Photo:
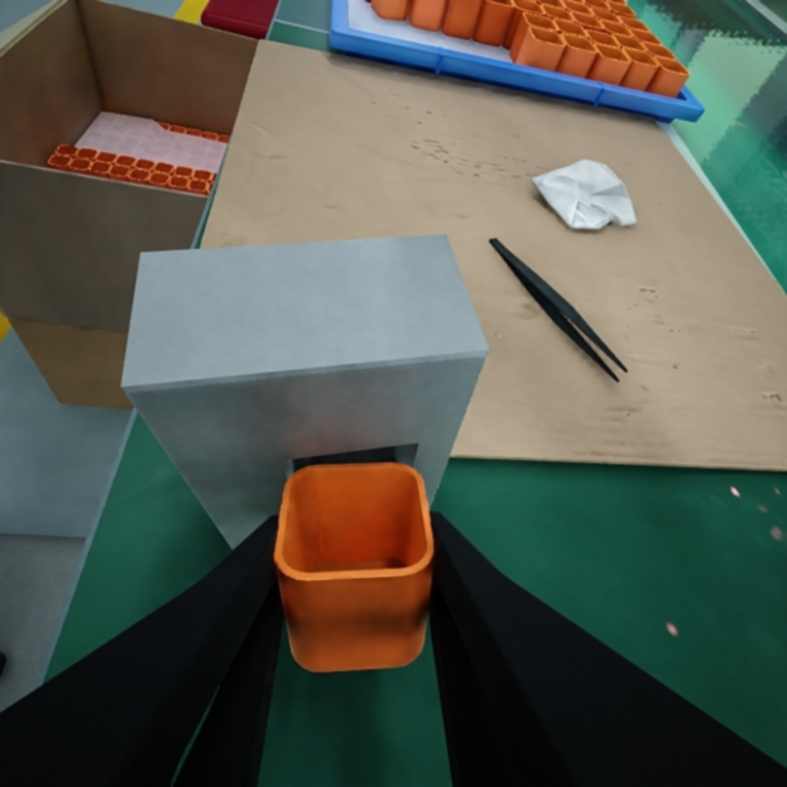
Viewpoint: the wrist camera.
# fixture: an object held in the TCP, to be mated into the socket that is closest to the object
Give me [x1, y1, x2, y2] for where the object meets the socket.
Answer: [100, 380, 460, 740]
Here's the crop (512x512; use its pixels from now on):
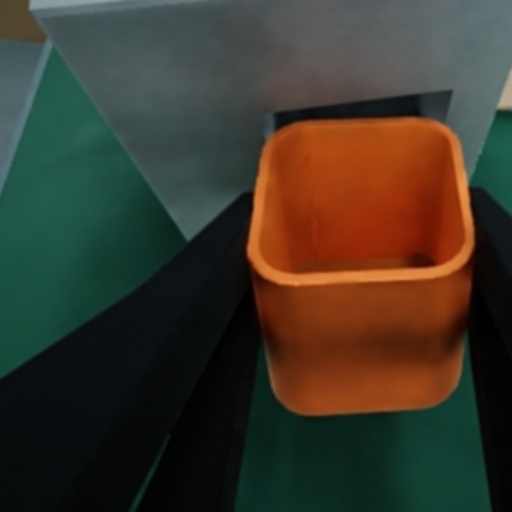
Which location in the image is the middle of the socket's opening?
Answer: (358, 145)
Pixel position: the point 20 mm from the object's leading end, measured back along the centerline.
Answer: (364, 283)
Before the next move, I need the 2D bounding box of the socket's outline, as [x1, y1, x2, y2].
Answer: [258, 89, 453, 191]
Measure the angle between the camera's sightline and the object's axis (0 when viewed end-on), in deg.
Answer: 46
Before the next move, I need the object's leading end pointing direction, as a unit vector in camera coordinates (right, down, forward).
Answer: [-0.07, -0.54, 0.84]
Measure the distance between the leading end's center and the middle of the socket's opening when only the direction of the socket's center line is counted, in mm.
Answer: 9
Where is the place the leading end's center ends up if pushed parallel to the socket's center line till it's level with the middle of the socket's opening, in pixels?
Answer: (357, 145)
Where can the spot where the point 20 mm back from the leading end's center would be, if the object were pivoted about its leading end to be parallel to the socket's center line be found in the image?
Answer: (380, 303)
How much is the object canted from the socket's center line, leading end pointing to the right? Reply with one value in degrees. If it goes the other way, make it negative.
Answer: 6
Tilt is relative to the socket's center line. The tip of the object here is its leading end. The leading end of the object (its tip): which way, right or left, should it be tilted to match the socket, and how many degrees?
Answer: Left, 6°
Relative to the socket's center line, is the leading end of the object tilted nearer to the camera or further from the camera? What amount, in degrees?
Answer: 24 degrees further
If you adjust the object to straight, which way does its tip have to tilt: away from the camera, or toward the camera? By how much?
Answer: Toward the camera, 24 degrees
